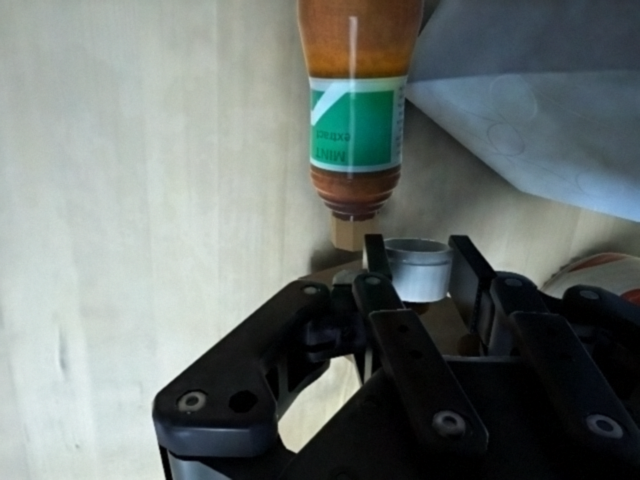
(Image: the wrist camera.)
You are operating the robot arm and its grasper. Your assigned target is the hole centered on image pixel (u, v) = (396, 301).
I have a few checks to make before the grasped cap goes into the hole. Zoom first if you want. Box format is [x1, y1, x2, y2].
[290, 210, 500, 420]
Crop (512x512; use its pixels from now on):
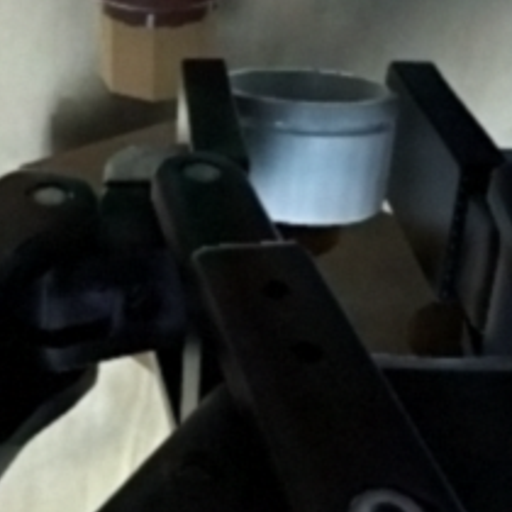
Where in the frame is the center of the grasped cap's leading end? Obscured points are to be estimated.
(296, 200)
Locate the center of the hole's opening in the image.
(260, 222)
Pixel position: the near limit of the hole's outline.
(256, 262)
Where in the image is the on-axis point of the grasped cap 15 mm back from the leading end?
(302, 112)
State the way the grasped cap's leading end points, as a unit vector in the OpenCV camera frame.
[-0.02, 0.98, 0.19]
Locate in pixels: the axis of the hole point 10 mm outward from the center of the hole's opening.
(263, 174)
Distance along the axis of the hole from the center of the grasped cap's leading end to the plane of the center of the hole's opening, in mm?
14.5 mm
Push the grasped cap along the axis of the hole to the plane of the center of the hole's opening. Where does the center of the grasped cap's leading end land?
(291, 277)
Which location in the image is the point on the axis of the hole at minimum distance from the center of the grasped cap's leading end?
(264, 152)
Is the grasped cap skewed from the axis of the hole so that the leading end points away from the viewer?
no
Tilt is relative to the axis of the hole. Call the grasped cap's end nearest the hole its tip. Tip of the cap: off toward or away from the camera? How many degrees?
Toward, 8.0°
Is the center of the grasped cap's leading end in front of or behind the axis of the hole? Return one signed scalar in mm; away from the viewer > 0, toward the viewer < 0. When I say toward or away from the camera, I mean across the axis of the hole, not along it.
-19.2
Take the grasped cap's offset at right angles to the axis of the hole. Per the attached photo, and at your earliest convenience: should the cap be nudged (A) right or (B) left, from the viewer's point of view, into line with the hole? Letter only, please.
B
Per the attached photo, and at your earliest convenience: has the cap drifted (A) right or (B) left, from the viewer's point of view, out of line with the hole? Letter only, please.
A
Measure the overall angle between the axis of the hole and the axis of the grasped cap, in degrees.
8.0°
